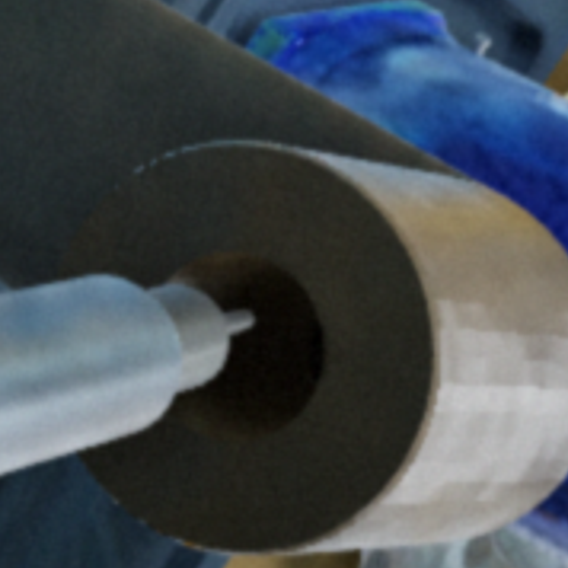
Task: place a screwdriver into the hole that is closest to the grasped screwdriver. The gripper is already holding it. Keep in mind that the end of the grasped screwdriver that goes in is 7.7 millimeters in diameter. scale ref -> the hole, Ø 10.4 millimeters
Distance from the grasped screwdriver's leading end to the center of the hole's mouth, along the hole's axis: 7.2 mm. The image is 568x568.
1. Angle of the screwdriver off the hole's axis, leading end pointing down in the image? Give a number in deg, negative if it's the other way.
-7

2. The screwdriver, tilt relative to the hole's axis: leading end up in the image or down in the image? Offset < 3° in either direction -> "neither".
up

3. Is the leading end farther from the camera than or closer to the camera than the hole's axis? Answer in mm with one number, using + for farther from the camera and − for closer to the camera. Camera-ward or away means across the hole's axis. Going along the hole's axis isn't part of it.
-4

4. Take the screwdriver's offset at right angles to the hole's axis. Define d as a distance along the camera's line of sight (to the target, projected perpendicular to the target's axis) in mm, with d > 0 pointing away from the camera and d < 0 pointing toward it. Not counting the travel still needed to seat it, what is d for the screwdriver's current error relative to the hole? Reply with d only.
-4

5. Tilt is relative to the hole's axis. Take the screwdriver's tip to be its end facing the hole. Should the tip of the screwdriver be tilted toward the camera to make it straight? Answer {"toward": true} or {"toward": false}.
{"toward": true}

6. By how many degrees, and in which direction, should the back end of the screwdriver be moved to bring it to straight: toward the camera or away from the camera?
2°, away from the camera

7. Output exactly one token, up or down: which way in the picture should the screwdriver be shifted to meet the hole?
down

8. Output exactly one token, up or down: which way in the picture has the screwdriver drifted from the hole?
up

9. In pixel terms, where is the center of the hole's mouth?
(232, 346)

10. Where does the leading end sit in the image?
(245, 319)

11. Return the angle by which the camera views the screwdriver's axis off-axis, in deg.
22°

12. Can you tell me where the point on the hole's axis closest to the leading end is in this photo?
(179, 343)

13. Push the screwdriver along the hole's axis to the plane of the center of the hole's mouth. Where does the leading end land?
(297, 323)
